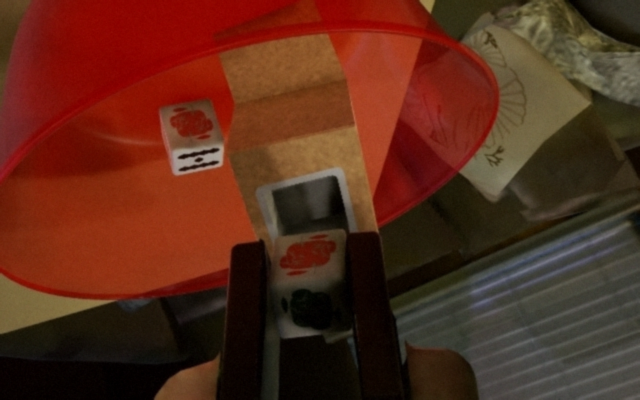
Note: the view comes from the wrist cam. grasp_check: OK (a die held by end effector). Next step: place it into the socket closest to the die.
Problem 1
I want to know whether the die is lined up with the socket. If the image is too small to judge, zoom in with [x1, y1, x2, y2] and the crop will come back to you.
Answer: [190, 100, 430, 340]
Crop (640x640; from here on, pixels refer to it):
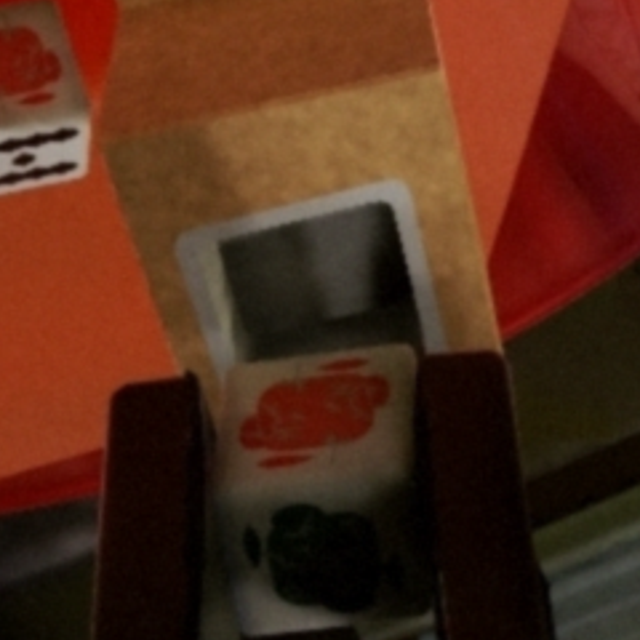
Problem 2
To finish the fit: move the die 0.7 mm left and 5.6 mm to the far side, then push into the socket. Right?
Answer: No. That move goes the wrong way. Twist the die 7° counterclockwise, as seen from its tail end. Move the die 0.7 mm left and 5.6 mm to the near side. Then guide it straight in.
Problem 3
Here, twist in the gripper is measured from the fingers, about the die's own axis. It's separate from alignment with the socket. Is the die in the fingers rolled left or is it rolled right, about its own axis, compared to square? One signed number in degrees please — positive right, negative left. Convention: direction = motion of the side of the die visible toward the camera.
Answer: 0
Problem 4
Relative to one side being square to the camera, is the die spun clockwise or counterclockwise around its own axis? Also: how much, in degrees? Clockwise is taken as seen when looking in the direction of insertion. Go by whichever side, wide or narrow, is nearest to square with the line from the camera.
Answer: Counterclockwise, 6°
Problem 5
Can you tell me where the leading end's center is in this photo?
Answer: (328, 423)
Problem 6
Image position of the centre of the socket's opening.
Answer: (315, 303)
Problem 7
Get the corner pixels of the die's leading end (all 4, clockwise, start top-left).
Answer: (220, 354), (413, 336), (429, 488), (248, 504)
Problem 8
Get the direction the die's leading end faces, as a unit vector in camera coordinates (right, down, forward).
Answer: [-0.01, -0.56, 0.83]
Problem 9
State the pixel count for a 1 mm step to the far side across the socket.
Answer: 9.5
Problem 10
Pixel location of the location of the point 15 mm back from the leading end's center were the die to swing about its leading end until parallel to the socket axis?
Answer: (333, 547)
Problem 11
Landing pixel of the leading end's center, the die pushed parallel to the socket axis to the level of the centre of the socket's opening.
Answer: (325, 355)
